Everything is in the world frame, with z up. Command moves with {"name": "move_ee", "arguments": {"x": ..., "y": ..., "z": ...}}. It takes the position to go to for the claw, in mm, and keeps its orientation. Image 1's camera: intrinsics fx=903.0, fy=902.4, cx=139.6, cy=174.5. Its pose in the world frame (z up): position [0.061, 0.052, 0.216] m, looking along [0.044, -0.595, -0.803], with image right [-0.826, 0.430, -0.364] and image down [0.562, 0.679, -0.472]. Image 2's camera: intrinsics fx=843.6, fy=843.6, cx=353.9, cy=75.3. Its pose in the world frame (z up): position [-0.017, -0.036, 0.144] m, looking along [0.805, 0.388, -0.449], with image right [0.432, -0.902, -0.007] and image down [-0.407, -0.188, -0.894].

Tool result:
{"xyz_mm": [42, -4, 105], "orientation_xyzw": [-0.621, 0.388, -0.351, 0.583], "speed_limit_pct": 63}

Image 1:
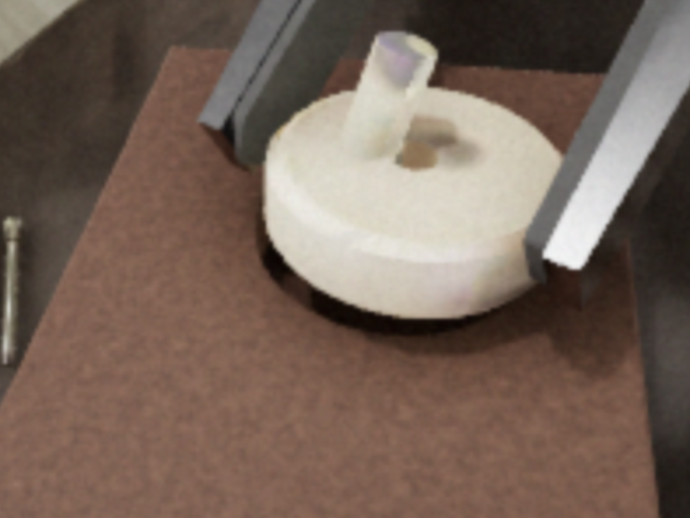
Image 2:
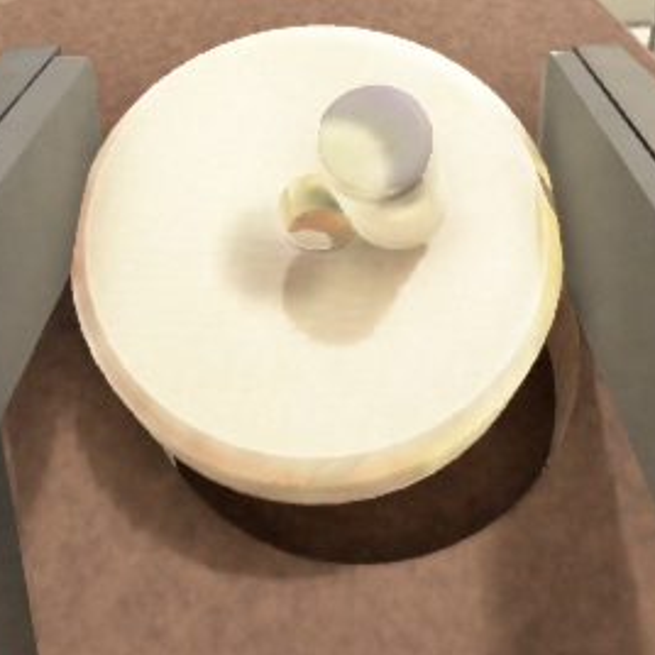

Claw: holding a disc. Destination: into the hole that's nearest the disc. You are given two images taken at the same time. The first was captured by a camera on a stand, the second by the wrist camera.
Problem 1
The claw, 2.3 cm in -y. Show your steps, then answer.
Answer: Now at [42, -4, 105]
Move by [0, -23, 0]
x: 42 + 0 = 42
y: -4 - 23 = -27
z: 105 + 0 = 105
So: {"name": "move_ee", "arguments": {"x": 42, "y": -27, "z": 105}}

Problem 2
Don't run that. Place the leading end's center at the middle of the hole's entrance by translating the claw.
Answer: {"name": "move_ee", "arguments": {"x": 43, "y": -8, "z": 99}}
